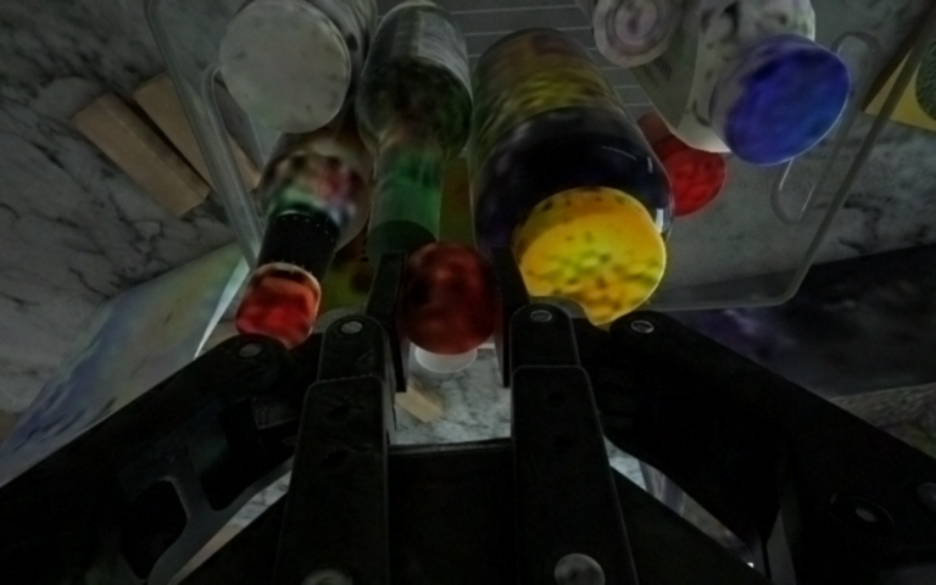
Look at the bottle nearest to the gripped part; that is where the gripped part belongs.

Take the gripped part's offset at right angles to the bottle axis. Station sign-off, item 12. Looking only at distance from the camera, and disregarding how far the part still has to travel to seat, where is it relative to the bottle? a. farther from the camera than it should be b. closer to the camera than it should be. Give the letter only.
a
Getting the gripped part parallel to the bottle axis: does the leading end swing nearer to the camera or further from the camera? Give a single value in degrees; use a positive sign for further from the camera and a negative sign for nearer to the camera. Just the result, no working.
-5
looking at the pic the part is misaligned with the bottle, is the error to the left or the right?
to the right
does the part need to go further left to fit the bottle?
yes
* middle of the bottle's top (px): (402, 250)
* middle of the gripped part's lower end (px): (447, 278)
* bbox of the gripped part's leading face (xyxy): [402, 240, 491, 312]
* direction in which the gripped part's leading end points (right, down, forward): [-0.05, -0.60, 0.80]
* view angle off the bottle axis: 38 degrees
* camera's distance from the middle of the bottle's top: 15.1 cm
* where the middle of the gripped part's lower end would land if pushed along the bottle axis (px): (447, 257)
